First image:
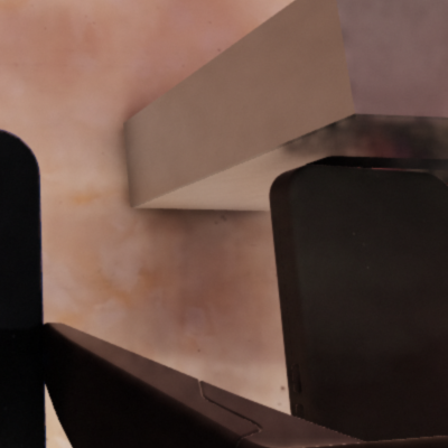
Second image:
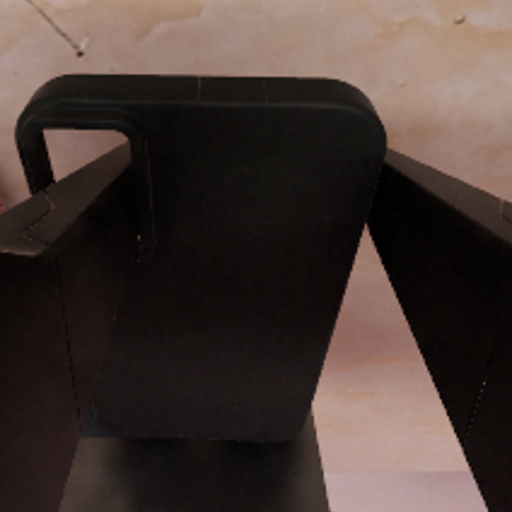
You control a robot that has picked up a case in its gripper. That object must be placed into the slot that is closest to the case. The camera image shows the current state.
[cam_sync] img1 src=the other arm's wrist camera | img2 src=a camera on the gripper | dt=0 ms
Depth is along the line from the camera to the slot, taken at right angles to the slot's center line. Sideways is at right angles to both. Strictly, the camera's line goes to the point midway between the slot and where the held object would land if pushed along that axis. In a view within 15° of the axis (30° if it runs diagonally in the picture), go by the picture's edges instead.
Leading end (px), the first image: [358, 171]
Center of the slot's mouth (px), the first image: [399, 163]
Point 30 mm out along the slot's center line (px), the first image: [412, 233]
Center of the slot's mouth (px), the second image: [140, 419]
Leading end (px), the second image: [199, 423]
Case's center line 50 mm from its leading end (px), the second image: [199, 354]
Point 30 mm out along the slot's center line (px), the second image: [131, 383]
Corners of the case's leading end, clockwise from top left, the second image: [121, 404], [279, 412], [282, 444], [116, 435]
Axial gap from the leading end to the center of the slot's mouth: 0.50 cm
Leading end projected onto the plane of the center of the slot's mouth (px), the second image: [200, 429]
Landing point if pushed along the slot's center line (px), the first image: [356, 159]
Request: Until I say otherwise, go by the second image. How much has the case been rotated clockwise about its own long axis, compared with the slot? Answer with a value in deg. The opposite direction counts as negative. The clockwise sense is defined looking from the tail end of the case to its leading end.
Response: 1.7
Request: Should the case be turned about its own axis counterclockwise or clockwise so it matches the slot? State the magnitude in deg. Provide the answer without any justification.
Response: Counterclockwise, 1.7°
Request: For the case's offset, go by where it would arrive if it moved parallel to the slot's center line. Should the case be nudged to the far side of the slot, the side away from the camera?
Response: Yes
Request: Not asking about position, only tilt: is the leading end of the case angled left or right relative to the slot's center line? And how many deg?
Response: Left, 1.5°
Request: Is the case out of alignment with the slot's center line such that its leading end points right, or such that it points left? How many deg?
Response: Left, 1.5°
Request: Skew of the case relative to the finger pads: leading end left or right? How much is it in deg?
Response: Left, 0.2°
